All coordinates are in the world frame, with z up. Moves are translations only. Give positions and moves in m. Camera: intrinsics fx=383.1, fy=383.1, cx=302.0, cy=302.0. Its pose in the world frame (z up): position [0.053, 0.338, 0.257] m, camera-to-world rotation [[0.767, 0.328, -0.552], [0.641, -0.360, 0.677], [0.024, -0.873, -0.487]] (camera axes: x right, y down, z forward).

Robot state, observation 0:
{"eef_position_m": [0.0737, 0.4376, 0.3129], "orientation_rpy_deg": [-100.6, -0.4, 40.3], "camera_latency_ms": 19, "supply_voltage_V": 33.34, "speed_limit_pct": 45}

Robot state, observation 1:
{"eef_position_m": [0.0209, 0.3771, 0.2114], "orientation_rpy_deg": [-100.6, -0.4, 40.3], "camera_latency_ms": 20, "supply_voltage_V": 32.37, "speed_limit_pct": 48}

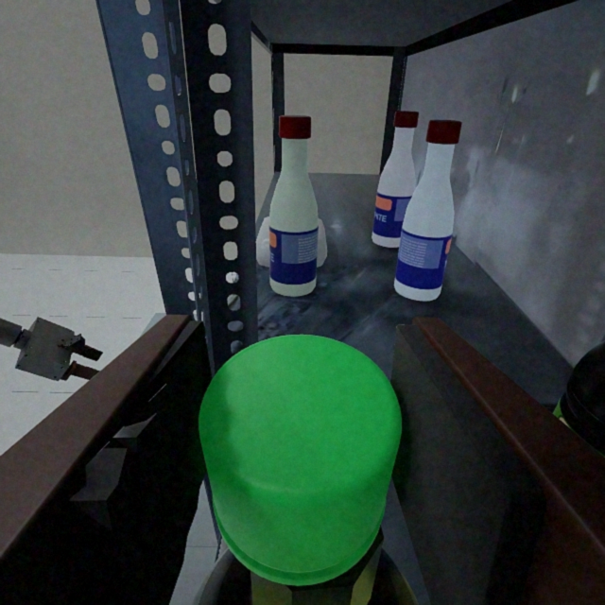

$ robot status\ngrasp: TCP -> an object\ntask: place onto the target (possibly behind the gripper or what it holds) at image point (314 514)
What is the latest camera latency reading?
20 ms
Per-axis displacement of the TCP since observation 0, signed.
[-0.0528, -0.0605, -0.1015]
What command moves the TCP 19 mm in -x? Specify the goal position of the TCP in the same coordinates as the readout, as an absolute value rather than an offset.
[0.0019, 0.3771, 0.2114]
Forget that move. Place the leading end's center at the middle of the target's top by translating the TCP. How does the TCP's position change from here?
[0.0038, -0.0003, -0.0041]
